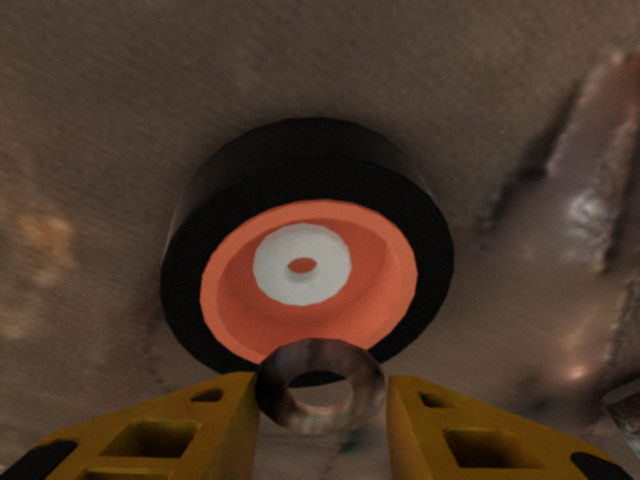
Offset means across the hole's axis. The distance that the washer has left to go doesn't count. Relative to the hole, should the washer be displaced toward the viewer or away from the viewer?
Toward the viewer
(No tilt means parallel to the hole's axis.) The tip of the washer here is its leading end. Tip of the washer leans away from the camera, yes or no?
Yes
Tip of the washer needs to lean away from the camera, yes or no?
No
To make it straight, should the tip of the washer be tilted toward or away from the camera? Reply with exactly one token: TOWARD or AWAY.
TOWARD
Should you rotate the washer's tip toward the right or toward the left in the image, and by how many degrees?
Toward the left, 7.1°
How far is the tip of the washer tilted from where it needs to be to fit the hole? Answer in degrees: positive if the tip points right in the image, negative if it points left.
+7.1°
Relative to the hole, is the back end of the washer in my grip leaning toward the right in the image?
No
